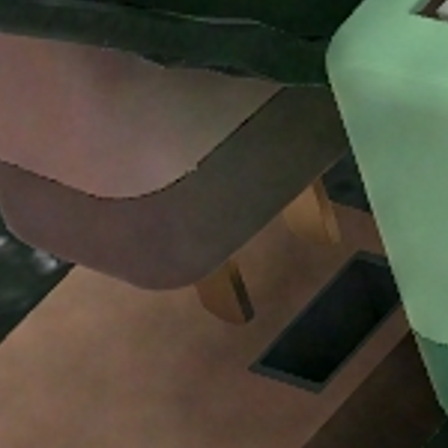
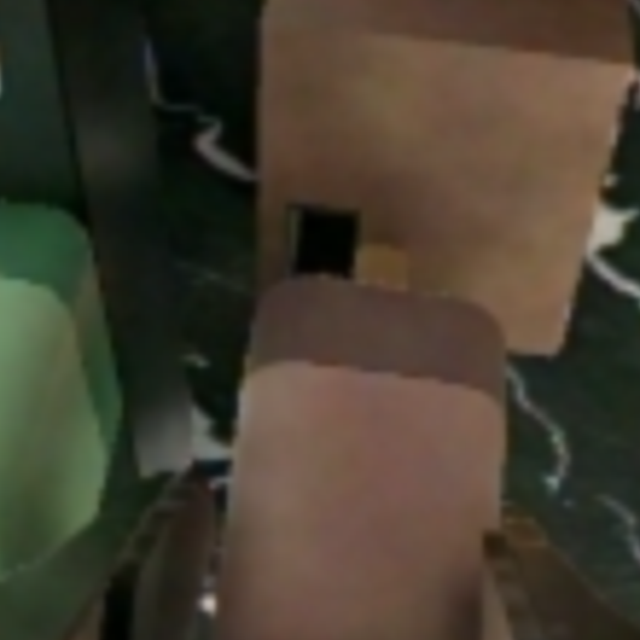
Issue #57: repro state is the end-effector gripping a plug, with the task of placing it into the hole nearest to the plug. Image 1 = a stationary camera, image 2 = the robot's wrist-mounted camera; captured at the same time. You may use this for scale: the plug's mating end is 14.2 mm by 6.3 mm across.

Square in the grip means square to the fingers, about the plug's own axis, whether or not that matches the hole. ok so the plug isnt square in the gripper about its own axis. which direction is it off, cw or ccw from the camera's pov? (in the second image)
cw
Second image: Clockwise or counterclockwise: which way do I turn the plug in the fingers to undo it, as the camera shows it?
counterclockwise
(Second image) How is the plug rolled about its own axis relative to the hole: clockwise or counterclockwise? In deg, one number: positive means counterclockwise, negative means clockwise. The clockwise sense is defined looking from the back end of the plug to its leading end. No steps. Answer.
-4
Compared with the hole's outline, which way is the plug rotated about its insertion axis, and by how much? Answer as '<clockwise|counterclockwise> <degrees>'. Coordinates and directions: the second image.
clockwise 4
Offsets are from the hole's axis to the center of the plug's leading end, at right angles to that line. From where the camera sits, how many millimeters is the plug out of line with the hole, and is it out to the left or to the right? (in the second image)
7 mm, to the right
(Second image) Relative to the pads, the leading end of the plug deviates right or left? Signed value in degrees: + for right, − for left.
0
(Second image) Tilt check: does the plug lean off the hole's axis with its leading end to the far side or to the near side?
Near side
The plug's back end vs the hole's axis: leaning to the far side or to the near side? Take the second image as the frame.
Far side
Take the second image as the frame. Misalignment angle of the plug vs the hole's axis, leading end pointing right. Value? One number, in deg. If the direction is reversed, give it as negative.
-1
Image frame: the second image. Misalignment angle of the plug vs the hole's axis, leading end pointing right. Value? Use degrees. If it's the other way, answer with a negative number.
-1
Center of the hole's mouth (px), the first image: (339, 320)
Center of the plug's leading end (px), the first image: (275, 279)
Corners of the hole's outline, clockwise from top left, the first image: (356, 258), (419, 277), (321, 384), (258, 363)
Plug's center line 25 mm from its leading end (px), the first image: (202, 80)
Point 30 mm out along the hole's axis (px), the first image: (251, 87)
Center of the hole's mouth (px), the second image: (320, 258)
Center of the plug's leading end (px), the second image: (376, 282)
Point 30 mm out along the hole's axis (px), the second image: (290, 452)
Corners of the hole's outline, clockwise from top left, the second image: (289, 209), (356, 216), (349, 303), (287, 296)
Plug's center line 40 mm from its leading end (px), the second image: (348, 566)
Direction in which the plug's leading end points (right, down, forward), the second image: [0.09, -0.81, 0.58]
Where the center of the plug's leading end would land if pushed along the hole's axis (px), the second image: (378, 265)
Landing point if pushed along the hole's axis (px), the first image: (283, 301)
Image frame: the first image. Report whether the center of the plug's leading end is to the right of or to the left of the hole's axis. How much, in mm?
Left, 4 mm
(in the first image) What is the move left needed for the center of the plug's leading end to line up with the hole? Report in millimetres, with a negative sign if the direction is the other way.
-4
